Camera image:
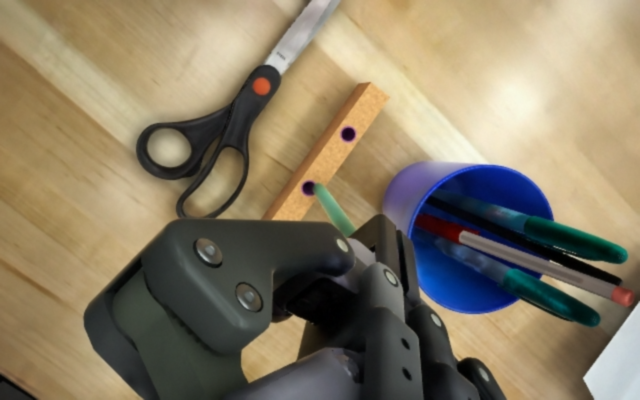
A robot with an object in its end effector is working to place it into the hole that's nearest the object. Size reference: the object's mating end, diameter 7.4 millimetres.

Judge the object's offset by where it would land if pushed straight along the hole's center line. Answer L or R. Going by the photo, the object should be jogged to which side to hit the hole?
L
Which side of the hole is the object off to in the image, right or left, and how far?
Right, 5 mm
